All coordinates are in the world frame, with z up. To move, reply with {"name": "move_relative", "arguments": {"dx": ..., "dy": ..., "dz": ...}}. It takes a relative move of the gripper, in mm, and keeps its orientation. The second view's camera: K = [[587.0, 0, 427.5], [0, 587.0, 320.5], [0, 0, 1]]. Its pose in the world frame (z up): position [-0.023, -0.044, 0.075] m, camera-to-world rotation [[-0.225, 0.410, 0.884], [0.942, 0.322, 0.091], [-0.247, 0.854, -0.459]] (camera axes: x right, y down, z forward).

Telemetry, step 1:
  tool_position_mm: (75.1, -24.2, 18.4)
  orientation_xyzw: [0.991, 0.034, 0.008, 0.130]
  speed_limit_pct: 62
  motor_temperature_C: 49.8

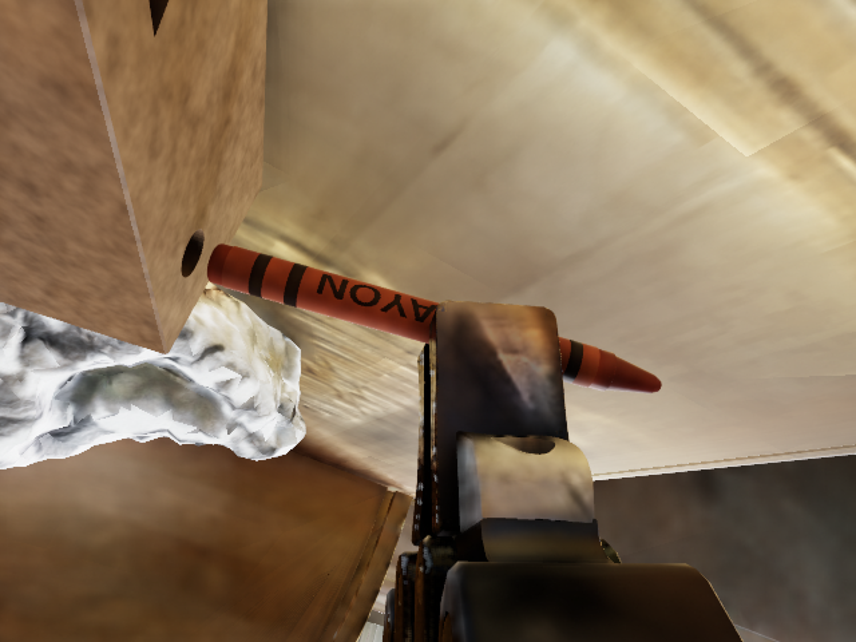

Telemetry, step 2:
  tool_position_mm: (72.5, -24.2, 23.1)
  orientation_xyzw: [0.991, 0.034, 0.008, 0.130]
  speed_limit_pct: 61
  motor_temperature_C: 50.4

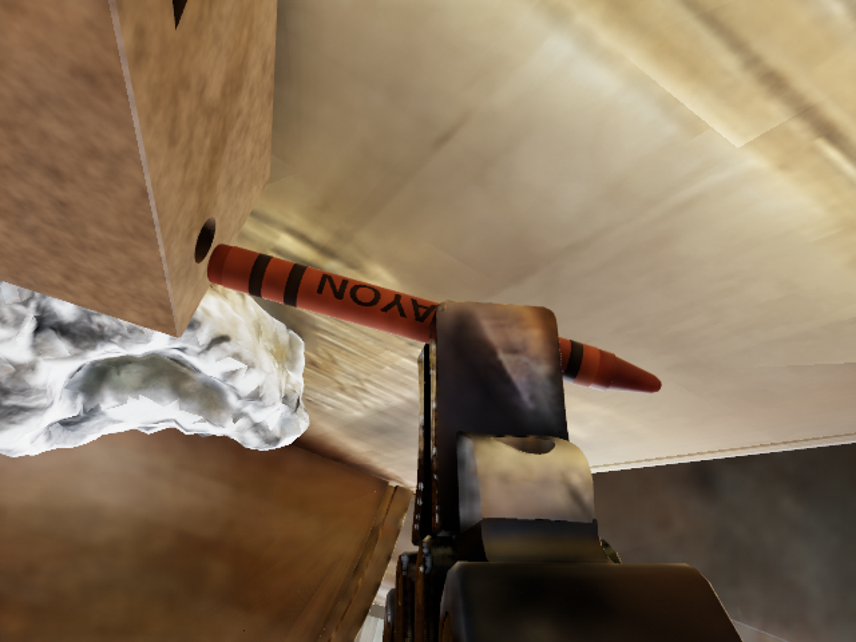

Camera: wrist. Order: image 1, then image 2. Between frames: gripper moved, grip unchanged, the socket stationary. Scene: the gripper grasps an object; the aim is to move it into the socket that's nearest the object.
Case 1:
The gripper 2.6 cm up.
{"name": "move_relative", "arguments": {"dx": 0.0, "dy": 0.0, "dz": 26.0}}
